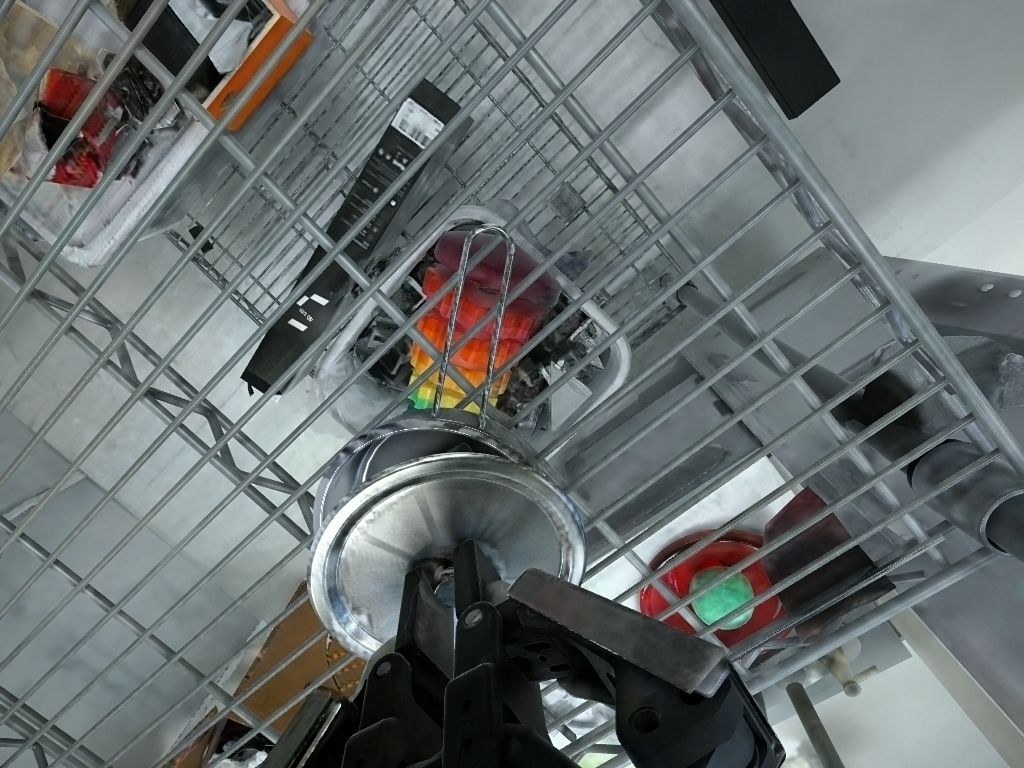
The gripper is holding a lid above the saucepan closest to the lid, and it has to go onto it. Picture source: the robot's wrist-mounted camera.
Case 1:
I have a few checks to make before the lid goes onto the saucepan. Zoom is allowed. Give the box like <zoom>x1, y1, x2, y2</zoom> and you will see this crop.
<zoom>230, 260, 700, 730</zoom>
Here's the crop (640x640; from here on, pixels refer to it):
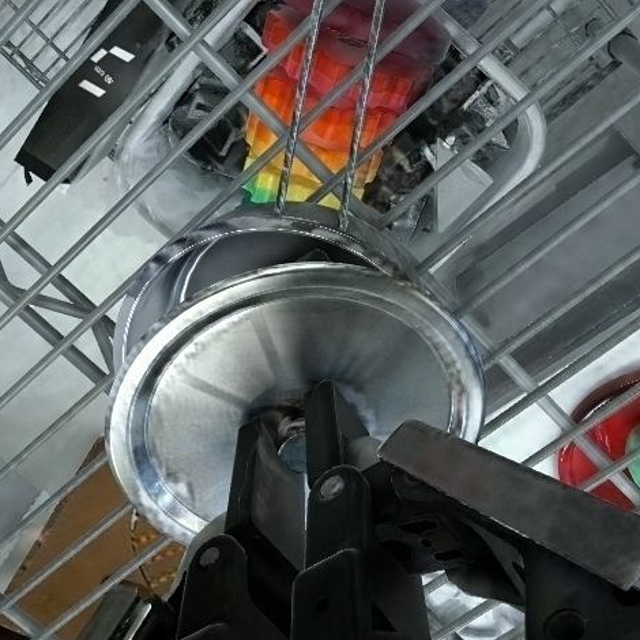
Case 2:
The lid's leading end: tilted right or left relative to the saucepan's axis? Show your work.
Leading end at (303, 423)
10 mm back along its center line: (306, 451)
If it were straight, that would be at (296, 448)
The difference has a component of 10.0 px right
At about 3.94 px/mm, that's 10.0 / 3.94 = 2.5 mm
Its rear end leans asin(2.5 / 10) = 14° that way, so its leading end points left
=> Left
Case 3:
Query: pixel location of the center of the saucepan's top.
(278, 376)
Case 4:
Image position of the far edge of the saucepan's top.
(239, 506)
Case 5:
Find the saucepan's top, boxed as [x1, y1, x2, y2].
[111, 218, 449, 513]
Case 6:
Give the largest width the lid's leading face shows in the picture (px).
383
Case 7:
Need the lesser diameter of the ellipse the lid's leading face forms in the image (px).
294
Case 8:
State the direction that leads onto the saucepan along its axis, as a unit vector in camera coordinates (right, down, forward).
[0.07, -0.31, 0.95]
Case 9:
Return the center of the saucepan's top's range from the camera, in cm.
22.5 cm
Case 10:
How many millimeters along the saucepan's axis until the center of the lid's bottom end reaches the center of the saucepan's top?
19.0 mm
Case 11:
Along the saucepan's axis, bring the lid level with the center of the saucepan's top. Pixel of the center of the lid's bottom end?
(315, 381)
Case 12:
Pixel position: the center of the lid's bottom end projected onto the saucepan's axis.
(263, 418)
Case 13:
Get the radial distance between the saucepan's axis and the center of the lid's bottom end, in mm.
10.7
